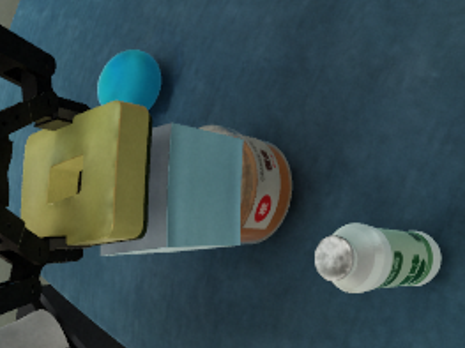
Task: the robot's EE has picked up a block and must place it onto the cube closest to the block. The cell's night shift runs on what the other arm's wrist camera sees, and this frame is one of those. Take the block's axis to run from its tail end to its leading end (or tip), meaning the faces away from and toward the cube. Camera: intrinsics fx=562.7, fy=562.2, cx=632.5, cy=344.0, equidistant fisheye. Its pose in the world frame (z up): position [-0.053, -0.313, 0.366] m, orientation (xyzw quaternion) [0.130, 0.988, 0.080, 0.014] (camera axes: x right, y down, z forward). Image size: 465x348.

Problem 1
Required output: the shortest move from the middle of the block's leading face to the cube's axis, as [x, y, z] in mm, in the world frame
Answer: [-13.9, 8.6, 0.0]
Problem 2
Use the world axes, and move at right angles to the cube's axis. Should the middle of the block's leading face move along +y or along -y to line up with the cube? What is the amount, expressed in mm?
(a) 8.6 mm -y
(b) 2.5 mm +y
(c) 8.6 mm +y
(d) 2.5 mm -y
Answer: c
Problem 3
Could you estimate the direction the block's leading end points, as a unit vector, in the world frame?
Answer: [0.00, 0.00, -1.00]
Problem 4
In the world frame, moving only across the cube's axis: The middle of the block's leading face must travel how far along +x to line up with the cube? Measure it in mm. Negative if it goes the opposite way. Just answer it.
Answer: -13.9
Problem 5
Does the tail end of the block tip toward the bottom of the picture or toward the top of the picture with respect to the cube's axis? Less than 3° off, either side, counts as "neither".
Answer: neither
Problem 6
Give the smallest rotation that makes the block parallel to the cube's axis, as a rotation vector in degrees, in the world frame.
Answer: [0, 0, 0]
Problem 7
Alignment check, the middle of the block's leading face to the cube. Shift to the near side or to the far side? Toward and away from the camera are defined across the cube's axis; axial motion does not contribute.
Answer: Near side
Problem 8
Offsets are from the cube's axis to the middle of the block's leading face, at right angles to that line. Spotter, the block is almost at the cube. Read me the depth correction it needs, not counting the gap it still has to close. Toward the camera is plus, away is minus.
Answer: +16.2 mm
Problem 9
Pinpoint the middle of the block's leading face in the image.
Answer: (96, 186)
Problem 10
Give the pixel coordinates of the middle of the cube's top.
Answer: (131, 191)
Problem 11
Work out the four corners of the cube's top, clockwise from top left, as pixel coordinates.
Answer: (103, 142), (172, 121), (167, 248), (99, 256)
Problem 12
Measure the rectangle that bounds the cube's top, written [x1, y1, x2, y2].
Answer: [99, 121, 172, 256]
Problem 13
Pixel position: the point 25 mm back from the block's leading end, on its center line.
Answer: (64, 184)
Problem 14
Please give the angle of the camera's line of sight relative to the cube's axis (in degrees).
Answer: 52°
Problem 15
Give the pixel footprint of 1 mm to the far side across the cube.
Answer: 0.9
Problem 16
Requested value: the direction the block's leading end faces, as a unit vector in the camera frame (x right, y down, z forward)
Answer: [0.01, -0.16, 0.99]
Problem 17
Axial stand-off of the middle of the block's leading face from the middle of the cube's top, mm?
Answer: 17.0 mm
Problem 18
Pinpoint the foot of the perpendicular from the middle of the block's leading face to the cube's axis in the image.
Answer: (110, 190)
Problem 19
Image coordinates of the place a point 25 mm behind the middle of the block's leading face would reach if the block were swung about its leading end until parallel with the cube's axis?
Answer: (64, 184)
